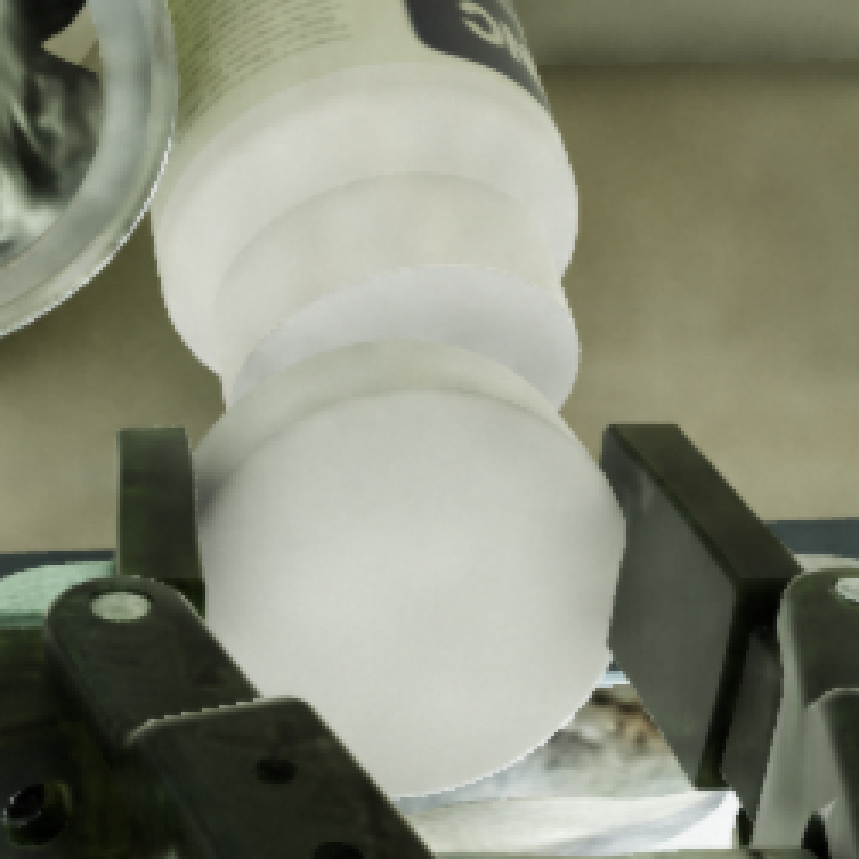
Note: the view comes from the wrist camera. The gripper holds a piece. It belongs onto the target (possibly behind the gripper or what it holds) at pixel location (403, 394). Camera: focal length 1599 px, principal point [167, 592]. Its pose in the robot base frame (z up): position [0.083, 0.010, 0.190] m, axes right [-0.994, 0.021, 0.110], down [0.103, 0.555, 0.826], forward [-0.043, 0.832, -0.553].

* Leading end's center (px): [379, 544]
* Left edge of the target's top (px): [230, 438]
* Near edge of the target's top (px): [377, 273]
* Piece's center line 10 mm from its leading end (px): [394, 585]
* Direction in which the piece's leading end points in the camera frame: [-0.05, -0.45, 0.89]
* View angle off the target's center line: 51°
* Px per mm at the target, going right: 8.8
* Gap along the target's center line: 0.0196 m
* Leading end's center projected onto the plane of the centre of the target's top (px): [348, 408]
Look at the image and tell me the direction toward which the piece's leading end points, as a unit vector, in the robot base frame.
[-0.04, 0.49, -0.87]
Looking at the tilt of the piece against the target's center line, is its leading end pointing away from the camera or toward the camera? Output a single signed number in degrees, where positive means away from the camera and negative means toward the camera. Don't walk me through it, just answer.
+29
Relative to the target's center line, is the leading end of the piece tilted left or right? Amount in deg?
4° left
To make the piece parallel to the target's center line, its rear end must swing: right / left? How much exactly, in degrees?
4° left
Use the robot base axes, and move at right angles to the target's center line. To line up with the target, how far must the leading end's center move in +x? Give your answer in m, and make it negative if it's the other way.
-0.0064
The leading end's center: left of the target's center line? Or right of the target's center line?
Left
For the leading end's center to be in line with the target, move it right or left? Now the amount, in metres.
0.0065 m right
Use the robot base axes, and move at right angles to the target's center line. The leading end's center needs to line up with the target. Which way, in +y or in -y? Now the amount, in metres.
0.0015 m -y
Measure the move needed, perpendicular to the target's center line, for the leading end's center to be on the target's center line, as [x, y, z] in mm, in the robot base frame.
[-6.4, -1.5, 0.0]
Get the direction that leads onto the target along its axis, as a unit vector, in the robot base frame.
[0.00, 0.00, -1.00]
